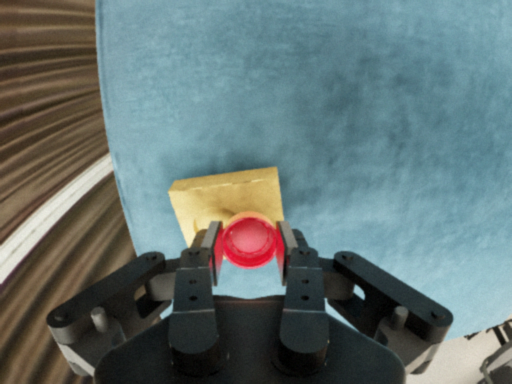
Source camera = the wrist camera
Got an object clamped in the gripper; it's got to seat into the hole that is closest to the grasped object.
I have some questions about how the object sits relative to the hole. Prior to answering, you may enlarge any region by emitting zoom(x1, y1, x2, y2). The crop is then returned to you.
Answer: zoom(140, 90, 370, 320)
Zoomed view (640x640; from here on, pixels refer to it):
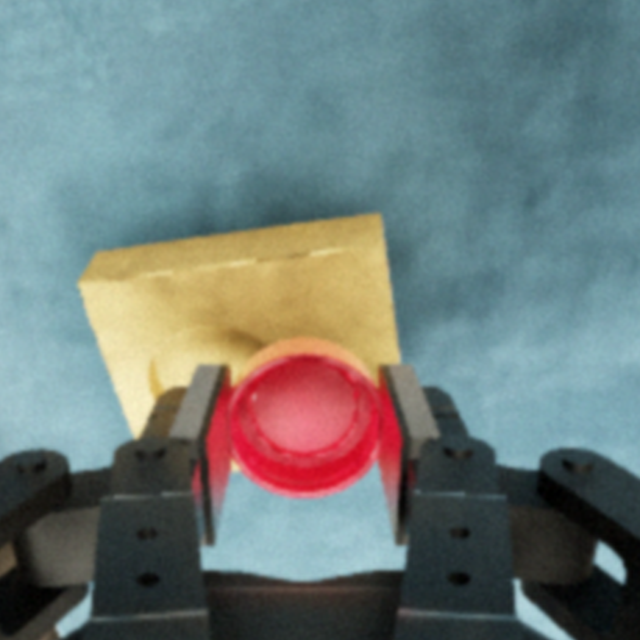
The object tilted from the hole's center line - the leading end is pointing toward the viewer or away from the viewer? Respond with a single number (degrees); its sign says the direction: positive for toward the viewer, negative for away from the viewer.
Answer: -14
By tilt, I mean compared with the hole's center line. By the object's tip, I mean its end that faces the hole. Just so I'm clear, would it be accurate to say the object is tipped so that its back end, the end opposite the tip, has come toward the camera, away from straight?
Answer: Yes
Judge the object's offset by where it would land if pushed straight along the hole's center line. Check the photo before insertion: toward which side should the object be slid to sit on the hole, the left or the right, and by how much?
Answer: The left, 20 mm
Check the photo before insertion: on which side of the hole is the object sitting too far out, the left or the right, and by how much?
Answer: The right, 20 mm
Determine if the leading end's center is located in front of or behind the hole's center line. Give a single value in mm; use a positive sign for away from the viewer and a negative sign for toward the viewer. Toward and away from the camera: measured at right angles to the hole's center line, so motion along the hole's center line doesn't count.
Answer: -14
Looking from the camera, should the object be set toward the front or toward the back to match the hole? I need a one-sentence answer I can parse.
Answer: It should be set toward the back.
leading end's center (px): (304,404)
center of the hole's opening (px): (218,386)
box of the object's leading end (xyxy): [230, 335, 377, 468]
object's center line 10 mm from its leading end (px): (305,425)
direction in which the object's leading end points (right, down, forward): [-0.04, -0.27, 0.96]
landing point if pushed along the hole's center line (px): (309,354)
